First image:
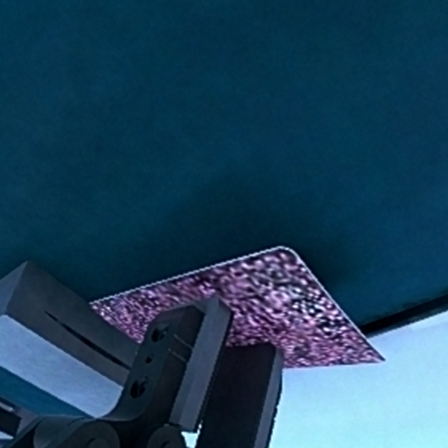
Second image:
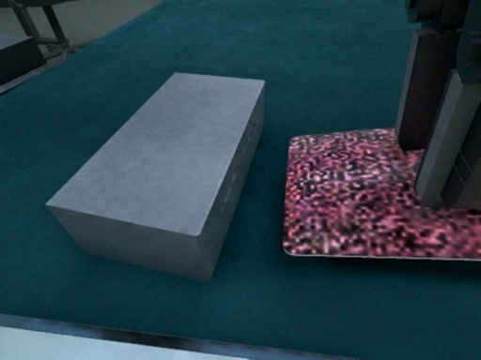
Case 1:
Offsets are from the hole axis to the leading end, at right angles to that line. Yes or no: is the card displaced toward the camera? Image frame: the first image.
No

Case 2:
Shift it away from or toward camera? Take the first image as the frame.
Toward

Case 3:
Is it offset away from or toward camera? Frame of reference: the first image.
Away

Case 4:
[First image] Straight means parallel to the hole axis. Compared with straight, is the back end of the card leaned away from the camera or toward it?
Toward the camera

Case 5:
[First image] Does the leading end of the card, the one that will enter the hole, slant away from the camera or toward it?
away

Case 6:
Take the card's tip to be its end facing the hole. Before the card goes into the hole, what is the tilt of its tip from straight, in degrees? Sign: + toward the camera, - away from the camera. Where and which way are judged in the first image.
-11°

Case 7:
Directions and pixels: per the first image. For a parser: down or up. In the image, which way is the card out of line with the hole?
down

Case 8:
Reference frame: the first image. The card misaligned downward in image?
Yes

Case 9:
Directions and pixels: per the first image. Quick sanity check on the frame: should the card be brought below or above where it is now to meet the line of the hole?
Above

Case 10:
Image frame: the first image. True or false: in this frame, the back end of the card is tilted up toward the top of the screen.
False

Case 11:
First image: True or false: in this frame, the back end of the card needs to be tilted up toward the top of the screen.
True
